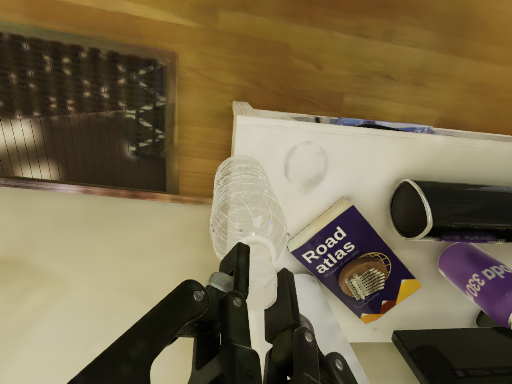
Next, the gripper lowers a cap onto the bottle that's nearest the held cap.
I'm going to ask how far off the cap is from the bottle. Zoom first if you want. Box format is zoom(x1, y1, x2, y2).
zoom(210, 230, 310, 330)
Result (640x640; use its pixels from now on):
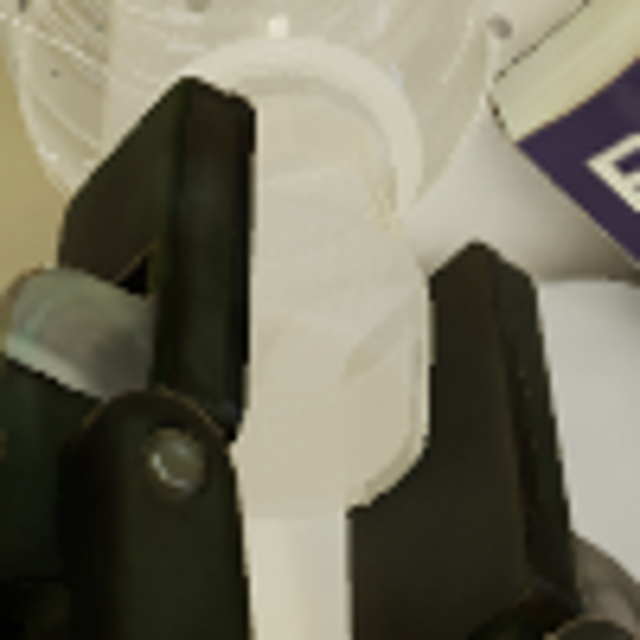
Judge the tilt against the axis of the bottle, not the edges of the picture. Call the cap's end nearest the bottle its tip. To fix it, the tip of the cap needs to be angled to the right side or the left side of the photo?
It needs to be angled to the left side.
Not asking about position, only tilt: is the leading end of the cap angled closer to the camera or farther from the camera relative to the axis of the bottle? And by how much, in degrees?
10.6 degrees closer
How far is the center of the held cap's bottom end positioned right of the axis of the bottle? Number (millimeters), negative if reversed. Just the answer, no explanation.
-2.2
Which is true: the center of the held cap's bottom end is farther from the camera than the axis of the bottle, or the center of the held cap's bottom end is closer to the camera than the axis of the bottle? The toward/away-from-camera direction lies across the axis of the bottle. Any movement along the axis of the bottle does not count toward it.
closer
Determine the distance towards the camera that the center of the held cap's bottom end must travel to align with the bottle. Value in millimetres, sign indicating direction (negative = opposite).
-5.6
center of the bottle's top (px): (287, 240)
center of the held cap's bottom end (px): (272, 301)
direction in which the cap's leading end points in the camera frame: [0.06, -0.54, 0.84]
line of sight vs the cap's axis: 49.8 degrees
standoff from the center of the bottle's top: 16.0 mm
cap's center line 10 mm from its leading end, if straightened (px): (283, 374)
